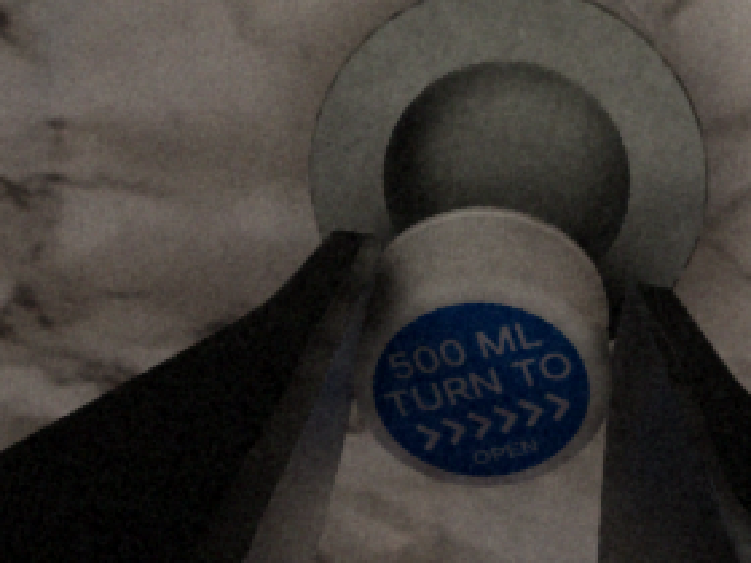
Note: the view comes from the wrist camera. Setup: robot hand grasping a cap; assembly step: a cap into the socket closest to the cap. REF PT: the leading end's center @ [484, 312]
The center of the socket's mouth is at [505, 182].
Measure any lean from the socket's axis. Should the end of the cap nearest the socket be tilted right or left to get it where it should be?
right
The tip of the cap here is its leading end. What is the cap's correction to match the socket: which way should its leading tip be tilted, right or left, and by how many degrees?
Right, 6 degrees
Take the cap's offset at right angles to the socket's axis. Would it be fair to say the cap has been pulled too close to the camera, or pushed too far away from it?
pushed
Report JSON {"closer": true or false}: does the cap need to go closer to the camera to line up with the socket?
{"closer": true}
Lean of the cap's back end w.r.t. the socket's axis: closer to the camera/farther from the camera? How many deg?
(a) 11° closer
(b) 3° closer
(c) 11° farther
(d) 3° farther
c
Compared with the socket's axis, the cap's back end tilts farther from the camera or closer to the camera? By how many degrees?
11° farther
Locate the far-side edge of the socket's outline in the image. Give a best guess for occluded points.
[480, 296]
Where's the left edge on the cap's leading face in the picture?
[363, 292]
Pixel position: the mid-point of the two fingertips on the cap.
[477, 366]
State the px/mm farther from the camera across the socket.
7.4
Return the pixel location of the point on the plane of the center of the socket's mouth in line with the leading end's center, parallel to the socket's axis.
[487, 296]
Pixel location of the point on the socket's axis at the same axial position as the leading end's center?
[502, 194]
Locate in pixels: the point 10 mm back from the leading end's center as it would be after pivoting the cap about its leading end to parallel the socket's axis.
[477, 348]
